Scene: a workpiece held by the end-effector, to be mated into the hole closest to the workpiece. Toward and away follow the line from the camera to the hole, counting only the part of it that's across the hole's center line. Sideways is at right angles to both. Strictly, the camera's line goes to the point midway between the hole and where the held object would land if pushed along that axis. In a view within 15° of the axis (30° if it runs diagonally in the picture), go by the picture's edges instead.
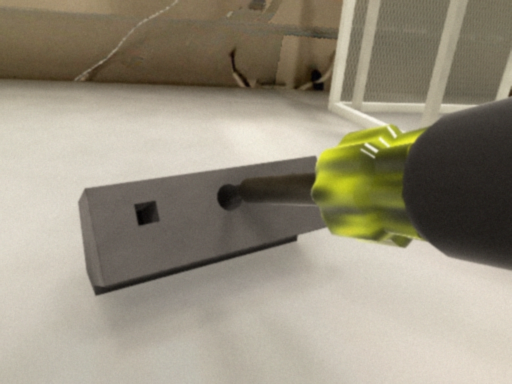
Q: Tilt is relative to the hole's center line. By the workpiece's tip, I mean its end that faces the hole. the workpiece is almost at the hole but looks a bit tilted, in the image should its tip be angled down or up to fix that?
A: its tip should be angled down.

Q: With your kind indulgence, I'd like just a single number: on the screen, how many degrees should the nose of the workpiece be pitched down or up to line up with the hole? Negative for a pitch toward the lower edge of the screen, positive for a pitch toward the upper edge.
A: -10°

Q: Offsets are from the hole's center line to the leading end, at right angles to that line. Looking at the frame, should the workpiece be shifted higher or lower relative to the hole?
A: Lower

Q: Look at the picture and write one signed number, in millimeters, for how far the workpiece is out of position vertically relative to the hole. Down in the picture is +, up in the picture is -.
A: -2 mm

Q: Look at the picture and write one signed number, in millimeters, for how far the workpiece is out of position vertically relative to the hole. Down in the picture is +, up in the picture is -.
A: -2 mm

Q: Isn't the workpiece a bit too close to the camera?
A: No
